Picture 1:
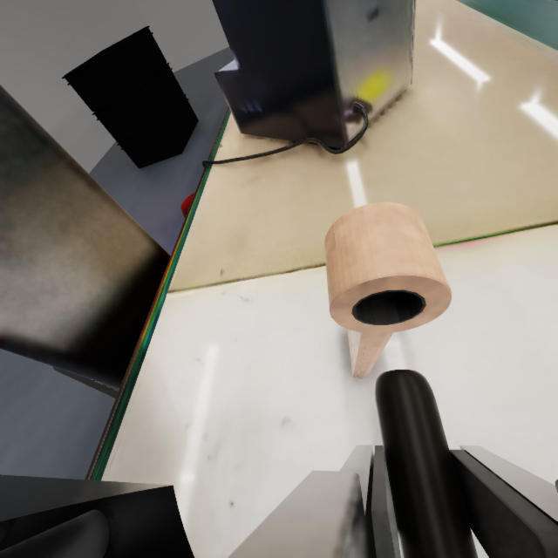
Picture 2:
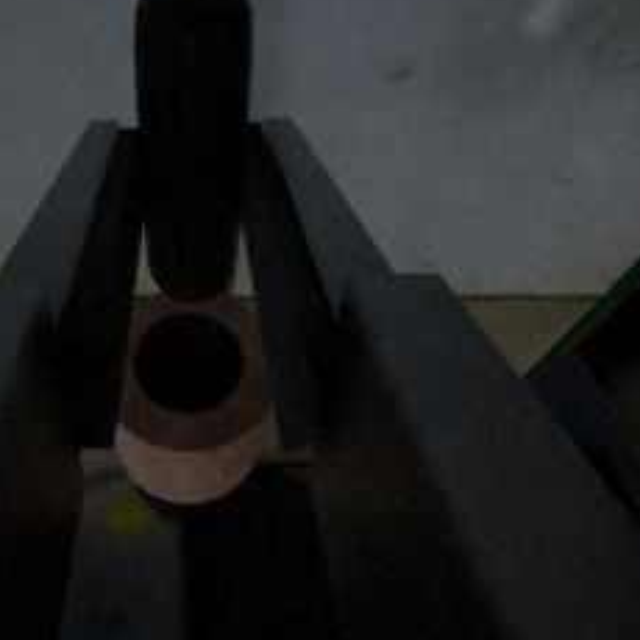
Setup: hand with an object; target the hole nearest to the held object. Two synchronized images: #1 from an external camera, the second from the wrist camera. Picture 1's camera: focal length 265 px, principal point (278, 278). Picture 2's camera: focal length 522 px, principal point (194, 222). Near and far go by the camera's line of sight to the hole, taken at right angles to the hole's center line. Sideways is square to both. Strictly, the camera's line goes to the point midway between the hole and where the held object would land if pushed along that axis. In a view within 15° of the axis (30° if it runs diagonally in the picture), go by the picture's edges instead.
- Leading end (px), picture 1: (398, 374)
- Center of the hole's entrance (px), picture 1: (387, 309)
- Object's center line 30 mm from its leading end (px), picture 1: (427, 506)
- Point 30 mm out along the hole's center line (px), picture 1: (410, 412)
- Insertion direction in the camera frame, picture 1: [0.05, -0.80, 0.60]
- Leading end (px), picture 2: (191, 277)
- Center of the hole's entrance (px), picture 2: (188, 359)
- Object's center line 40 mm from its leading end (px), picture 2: (192, 94)
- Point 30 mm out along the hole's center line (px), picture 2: (189, 267)
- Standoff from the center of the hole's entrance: 18.5 mm
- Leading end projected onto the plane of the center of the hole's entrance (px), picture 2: (190, 330)
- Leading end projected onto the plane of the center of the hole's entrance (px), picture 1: (386, 319)
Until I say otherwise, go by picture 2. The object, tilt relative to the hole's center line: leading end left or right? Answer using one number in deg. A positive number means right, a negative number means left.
0.1
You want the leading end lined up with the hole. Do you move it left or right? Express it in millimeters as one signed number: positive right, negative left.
-0.4
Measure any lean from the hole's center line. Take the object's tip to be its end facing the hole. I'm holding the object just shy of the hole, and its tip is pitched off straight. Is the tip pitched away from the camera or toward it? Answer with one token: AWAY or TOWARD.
AWAY
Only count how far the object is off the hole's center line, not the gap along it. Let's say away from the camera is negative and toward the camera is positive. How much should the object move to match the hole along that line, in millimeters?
+6.7 mm
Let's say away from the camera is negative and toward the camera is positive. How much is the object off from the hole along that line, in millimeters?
-6.7 mm
